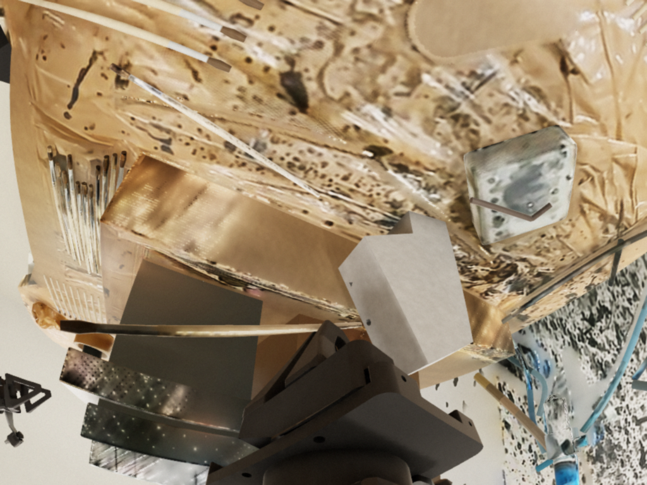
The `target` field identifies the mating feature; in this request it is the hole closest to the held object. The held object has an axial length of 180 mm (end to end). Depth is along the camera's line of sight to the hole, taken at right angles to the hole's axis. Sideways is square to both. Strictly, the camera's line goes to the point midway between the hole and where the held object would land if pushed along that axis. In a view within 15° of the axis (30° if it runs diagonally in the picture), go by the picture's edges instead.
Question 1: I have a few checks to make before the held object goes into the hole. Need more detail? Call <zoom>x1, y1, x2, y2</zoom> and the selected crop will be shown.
<zoom>310, 280, 410, 380</zoom>
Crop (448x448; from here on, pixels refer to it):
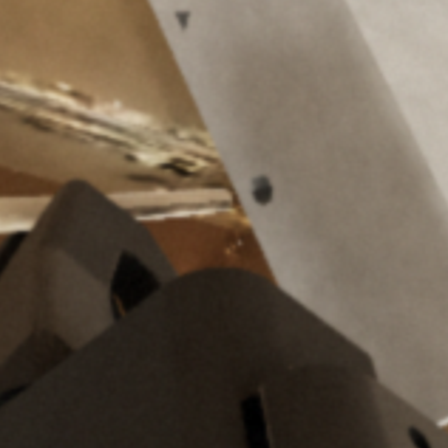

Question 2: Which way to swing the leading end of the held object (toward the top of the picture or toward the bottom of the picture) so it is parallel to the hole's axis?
up

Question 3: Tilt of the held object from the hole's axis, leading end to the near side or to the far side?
far side

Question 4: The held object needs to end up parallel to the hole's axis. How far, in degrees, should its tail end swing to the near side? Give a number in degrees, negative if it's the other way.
-14
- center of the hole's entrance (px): (261, 189)
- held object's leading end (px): (227, 199)
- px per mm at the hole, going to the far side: 4.0

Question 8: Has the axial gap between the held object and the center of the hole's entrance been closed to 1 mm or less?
no
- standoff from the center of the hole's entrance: 7.3 mm
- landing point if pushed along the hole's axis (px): (263, 190)
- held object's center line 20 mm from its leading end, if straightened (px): (121, 226)
